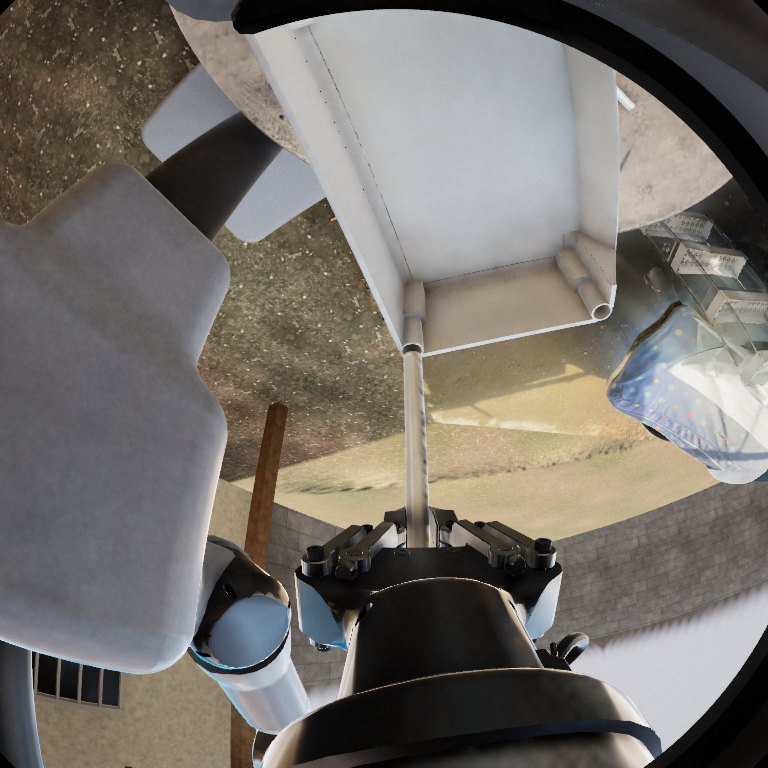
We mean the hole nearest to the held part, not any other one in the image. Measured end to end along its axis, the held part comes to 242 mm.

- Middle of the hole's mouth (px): [412, 350]
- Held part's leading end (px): [412, 356]
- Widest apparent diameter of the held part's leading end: 18 px
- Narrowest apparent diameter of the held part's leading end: 11 px
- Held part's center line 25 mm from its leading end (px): [413, 383]
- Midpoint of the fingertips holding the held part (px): [416, 509]
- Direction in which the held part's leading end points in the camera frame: [0.01, -0.83, 0.55]
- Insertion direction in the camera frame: [0.01, -0.80, 0.60]
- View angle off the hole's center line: 48°
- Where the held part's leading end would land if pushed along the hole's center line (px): [412, 354]
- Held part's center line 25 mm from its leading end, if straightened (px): [414, 382]
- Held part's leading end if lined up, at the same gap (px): [412, 353]
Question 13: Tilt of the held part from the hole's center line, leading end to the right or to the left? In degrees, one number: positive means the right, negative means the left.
1
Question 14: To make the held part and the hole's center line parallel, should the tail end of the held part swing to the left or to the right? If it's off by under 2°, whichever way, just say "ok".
ok
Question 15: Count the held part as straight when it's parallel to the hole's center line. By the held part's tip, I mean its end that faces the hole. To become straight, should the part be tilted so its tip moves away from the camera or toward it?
It should be tilted so its tip moves away from the camera.
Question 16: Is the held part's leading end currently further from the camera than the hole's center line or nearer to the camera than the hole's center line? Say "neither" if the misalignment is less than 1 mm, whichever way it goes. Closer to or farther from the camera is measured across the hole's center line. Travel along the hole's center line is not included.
Further
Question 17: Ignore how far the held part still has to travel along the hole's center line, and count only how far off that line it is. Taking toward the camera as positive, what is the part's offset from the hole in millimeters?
-3.8 mm
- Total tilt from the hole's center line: 4°
